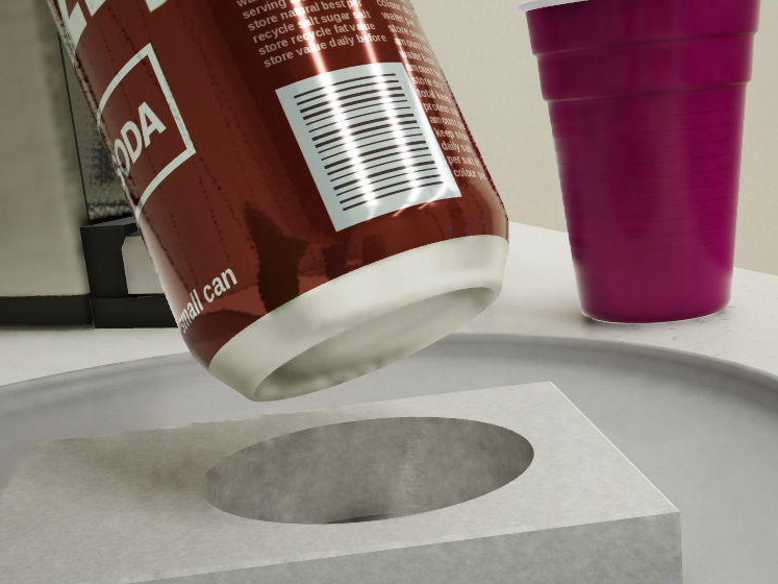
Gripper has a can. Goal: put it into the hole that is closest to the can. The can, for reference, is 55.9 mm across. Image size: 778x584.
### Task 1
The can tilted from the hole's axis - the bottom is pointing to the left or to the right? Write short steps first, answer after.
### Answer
Bottom at [375, 346]
50 mm back along its center line: [258, 75]
If it were straight, that would be at [342, 22]
The difference has a component of 92.0 px to the left
At about 6.31 px/mm, that's 92.0 / 6.31 = 14.6 mm
Its upper end leans asin(14.6 / 50) = 17° that way, so its bottom points to the right
Final answer: Right
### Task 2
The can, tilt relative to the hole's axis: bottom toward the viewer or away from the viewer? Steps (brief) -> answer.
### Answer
If it were straight, the can would be seen about 78° from end-on
It's seen about 101° from end-on
Its upper end leans 101 - 78 = 23° away from the viewer, so its bottom points toward the viewer
Final answer: Toward
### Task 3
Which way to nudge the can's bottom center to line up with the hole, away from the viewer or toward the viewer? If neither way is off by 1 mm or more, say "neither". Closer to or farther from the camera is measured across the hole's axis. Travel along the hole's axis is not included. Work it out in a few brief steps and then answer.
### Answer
Bottom at [375, 346], hole at [367, 463]
Gap along the axis ≈ 21.8 mm
Pushed straight in, it lands at [389, 474]
Its miss has a component of 13.1 px toward the viewer
Scale that way ≈ 1.8 px/mm
Offset = 13.1 / 1.8 = 7.3 mm
Final answer: Away
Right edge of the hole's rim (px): [532, 445]
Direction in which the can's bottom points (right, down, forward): [0.39, 0.91, -0.13]
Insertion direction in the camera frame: [0.09, 0.96, 0.25]
